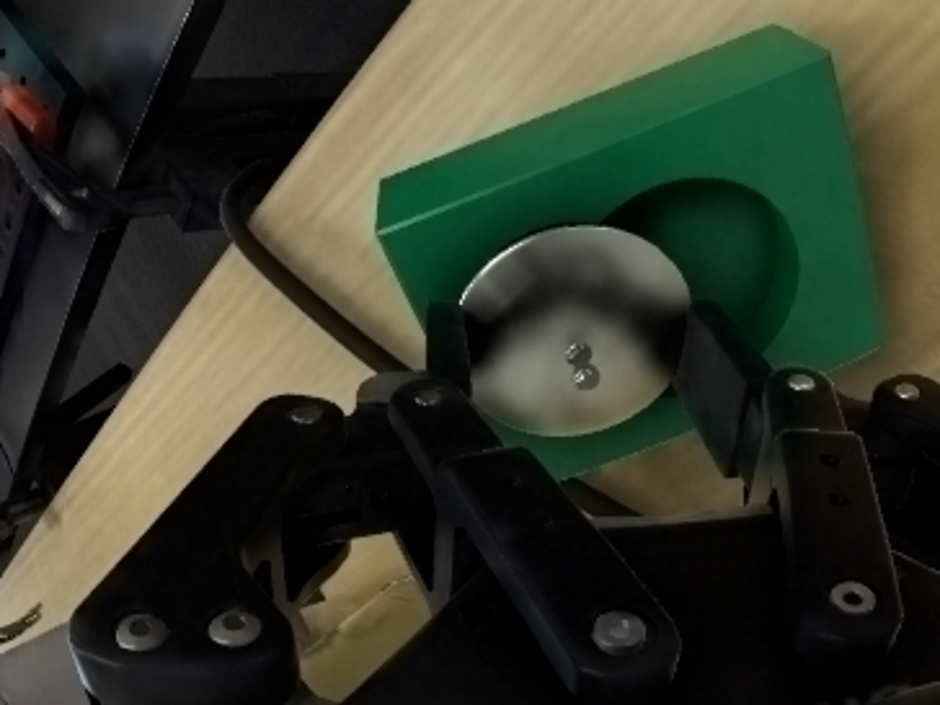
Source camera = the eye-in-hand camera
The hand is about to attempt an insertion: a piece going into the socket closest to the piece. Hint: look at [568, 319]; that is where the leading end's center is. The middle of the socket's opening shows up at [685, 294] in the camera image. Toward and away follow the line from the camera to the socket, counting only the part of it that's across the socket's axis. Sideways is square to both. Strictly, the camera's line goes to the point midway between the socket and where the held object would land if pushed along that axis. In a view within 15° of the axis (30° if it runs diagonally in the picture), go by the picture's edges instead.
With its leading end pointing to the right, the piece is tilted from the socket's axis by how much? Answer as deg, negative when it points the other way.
+1
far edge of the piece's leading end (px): [607, 395]
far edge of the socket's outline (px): [721, 382]
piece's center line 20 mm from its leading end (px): [584, 372]
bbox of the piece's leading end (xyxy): [459, 220, 672, 406]
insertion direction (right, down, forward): [-0.03, -0.32, 0.95]
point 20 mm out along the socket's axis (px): [714, 343]
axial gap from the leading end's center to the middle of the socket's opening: 0.001 m
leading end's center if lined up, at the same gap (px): [686, 296]
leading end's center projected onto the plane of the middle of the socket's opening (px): [567, 318]
